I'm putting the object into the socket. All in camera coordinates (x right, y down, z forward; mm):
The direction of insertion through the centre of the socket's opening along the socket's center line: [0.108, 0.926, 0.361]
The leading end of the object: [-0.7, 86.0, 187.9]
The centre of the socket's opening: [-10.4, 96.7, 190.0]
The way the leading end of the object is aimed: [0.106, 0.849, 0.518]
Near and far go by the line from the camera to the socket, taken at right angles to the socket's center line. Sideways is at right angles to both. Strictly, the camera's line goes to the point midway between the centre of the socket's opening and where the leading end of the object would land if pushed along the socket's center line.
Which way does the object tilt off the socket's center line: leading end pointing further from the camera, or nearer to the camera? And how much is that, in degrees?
10 degrees further

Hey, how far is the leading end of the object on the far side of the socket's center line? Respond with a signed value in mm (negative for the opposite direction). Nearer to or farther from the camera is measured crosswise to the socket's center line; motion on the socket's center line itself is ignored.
0.3

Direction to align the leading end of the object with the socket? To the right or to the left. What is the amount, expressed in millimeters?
10.9 mm left

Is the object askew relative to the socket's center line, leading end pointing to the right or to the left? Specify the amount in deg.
2 degrees right
